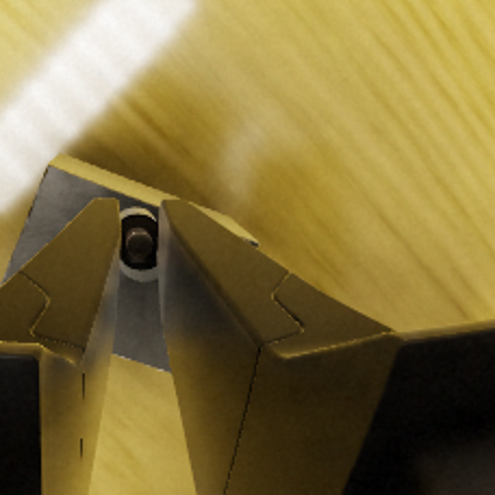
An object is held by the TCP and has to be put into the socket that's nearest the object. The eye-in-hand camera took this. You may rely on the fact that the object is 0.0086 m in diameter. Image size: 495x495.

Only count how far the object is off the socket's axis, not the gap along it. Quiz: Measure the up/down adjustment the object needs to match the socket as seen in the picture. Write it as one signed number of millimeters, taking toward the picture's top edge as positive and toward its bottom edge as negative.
-4.9 mm

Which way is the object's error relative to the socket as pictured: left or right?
Left

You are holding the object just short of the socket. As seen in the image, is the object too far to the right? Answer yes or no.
No

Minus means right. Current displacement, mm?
2.0 mm
